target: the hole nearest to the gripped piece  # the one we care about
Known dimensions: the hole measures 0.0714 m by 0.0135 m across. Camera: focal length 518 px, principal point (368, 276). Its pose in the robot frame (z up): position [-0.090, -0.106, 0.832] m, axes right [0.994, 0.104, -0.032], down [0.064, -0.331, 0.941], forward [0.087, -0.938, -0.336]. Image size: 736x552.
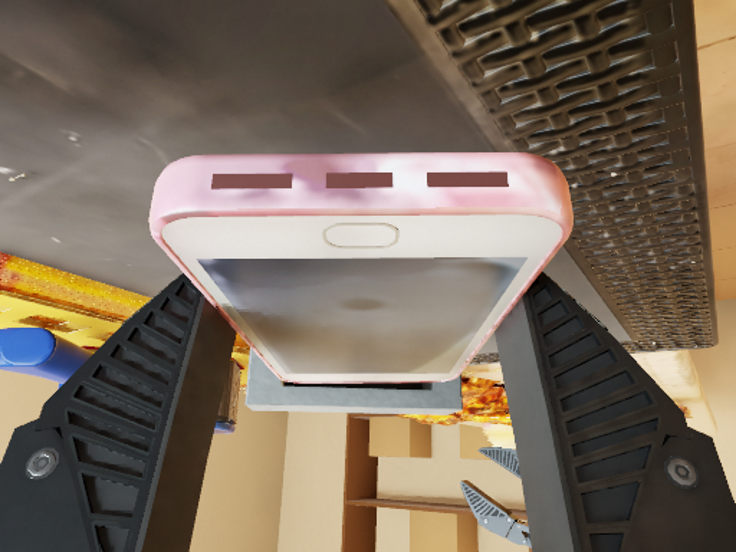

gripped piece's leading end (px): (368, 370)
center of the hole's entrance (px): (358, 373)
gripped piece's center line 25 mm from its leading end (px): (367, 355)
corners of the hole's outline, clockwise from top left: (282, 356), (433, 361), (434, 390), (280, 386)
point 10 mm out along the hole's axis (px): (360, 370)
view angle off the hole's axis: 10 deg
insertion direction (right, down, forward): [-0.10, 0.33, 0.94]
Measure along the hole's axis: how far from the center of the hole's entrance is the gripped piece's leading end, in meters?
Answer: Can't tell exactly when looking along the axis: roughly 0.0290 to 0.0540 m. A look from the side would settle it.
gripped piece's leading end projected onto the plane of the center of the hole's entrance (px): (360, 382)
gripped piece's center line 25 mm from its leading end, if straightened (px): (375, 358)
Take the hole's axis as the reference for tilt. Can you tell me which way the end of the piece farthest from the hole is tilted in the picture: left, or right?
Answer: Left
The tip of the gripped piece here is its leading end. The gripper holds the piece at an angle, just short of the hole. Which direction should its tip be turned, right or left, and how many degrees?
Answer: Left, 6 degrees
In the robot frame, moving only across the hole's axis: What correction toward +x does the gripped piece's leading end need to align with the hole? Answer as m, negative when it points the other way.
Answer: -0.0009
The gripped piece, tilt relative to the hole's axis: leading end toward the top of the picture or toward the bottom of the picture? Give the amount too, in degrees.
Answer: down, 3 deg
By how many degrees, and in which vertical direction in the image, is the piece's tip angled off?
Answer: 3° down
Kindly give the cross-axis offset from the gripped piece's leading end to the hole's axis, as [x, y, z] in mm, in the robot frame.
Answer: [-0.9, 0.0, -4.1]
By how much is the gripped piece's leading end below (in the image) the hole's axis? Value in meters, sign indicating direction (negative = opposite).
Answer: 0.0041
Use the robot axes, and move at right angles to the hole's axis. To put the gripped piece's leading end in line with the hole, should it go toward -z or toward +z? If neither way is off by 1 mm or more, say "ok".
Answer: -z
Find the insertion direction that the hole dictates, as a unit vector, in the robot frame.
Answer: [0.00, -1.00, 0.00]
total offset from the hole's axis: 0.0042 m
